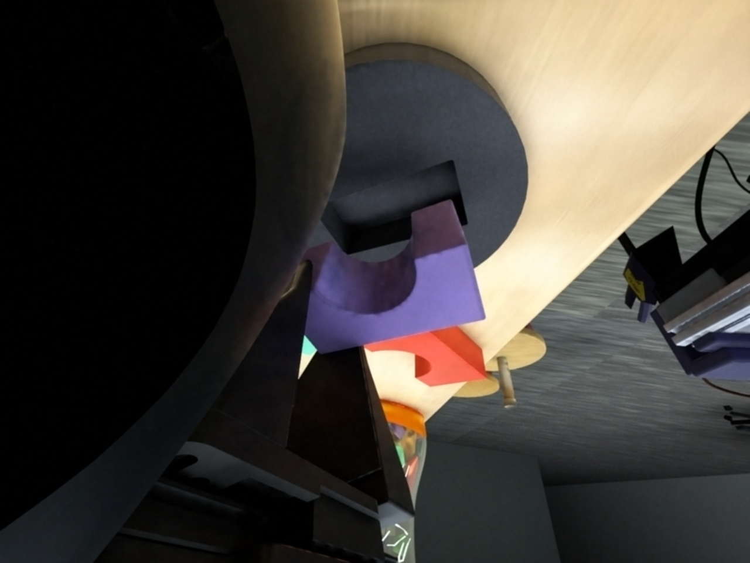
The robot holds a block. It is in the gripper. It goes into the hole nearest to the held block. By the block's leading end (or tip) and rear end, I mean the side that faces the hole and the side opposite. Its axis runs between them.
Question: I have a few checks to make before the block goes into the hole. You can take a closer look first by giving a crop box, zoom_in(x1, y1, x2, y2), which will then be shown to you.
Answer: zoom_in(240, 80, 510, 350)
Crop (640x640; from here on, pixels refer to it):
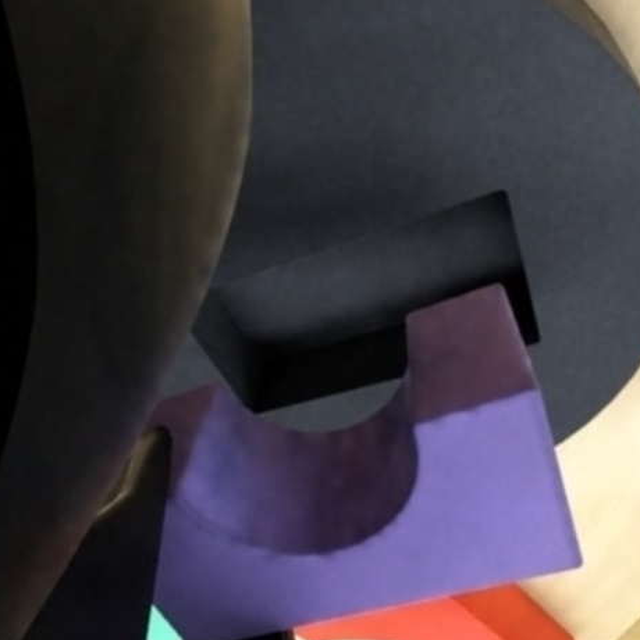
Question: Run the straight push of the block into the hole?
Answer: Not yet. Swing the block's rear end 13 degrees to the far side, pivoting on its leading end. Then slide it straight in.
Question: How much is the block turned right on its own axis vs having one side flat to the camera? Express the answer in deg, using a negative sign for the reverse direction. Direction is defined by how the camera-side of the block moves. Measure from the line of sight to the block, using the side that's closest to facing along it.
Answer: -27
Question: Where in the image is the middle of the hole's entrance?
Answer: (354, 322)
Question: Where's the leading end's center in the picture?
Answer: (342, 421)
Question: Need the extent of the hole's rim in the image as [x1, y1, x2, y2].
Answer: [169, 187, 541, 415]
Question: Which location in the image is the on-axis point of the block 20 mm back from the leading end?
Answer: (336, 480)
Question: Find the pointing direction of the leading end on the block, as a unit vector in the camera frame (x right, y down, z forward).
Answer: [0.08, -0.62, 0.78]
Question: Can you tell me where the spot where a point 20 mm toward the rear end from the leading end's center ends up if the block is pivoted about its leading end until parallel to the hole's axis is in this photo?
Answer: (334, 497)
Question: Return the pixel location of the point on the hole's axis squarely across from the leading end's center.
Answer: (345, 421)
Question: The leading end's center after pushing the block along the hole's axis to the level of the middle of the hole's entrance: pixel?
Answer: (352, 323)
